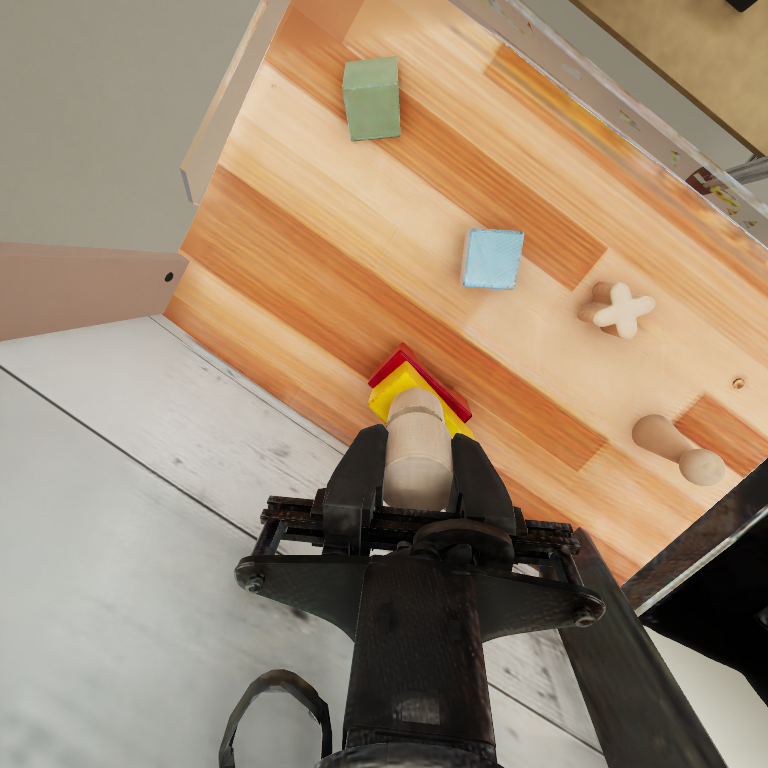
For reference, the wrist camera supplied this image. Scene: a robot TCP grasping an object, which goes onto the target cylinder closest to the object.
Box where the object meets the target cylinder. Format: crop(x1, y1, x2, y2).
crop(330, 360, 500, 530)
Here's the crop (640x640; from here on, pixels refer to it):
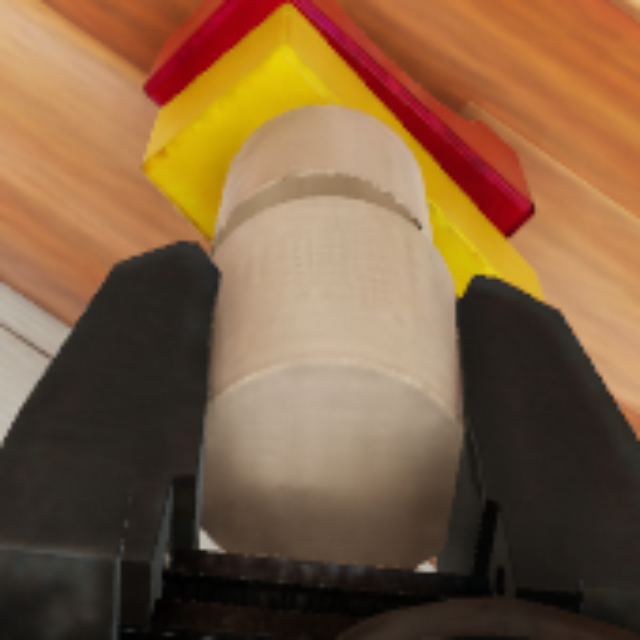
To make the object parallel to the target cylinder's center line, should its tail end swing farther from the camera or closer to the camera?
Closer
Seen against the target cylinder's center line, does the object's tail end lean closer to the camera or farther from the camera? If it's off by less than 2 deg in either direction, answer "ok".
Farther
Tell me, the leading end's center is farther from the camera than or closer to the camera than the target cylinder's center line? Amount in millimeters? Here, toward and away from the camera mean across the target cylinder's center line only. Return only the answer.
Closer, 2.8 mm
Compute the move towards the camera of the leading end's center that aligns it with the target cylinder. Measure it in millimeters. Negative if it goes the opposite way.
-2.8
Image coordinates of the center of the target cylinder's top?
(321, 280)
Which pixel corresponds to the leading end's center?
(327, 302)
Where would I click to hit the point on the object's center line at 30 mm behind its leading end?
(328, 481)
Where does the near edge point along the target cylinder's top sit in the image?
(324, 170)
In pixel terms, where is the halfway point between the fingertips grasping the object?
(327, 345)
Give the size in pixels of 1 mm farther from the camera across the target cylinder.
7.5
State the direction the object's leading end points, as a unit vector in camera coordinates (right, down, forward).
[0.07, -0.46, 0.89]
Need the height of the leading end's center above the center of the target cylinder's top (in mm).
13.0 mm
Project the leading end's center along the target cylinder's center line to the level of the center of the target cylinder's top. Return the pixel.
(328, 259)
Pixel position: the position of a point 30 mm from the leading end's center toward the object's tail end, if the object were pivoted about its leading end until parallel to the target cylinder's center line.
(324, 429)
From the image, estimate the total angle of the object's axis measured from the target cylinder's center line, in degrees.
11 deg
